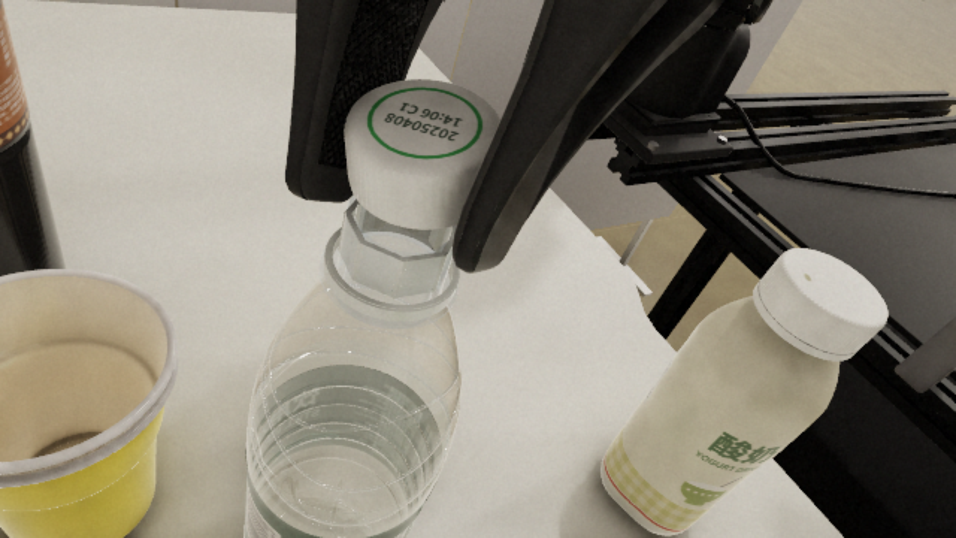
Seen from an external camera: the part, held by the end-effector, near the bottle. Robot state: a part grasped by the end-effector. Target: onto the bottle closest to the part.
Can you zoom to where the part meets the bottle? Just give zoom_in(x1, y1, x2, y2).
zoom_in(320, 0, 570, 250)
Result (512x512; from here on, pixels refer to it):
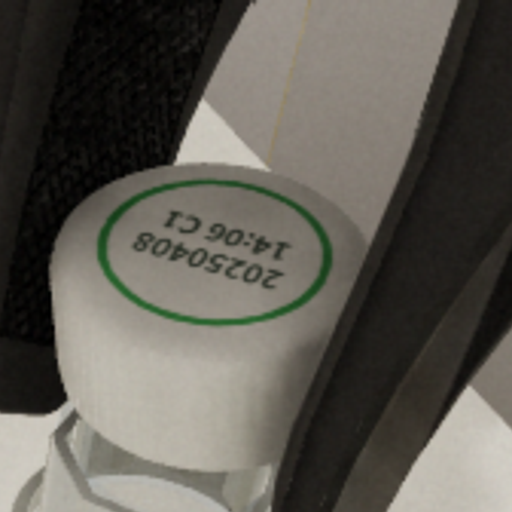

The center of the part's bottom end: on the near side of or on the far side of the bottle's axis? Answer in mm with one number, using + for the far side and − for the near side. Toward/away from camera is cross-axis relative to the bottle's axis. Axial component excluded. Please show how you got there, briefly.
Bottom at (213, 362), bottle at (173, 448)
Gap along the axis ≈ 10.0 mm
Pushed straight on, it lands at (193, 437)
Its miss has a component of 16.0 px to the far side
Scale that way ≈ 5.71 px/mm
Offset = 16.0 / 5.71 = 2.8 mm
Answer: +2.8

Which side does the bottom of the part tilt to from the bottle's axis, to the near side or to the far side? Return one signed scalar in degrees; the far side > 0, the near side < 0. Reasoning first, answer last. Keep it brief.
If it were straight, the part would be seen about 56° from end-on
It's seen about 48° from end-on
Its top leans 56 - 48 = 8° to the near side, so its bottom points to the far side
Answer: +8

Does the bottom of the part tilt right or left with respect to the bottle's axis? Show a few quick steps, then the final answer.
Bottom at (213, 362)
10 mm back along its center line: (215, 284)
If it were straight, that would be at (234, 279)
The difference has a component of 17.7 px left
At about 10.35 px/mm, that's 17.7 / 10.35 = 1.7 mm
Its top leans asin(1.7 / 10) = 10° that way, so its bottom points right
Answer: Right

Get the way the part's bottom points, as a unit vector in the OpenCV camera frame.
[-0.09, 0.63, 0.77]

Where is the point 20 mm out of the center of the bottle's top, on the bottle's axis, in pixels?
(212, 288)
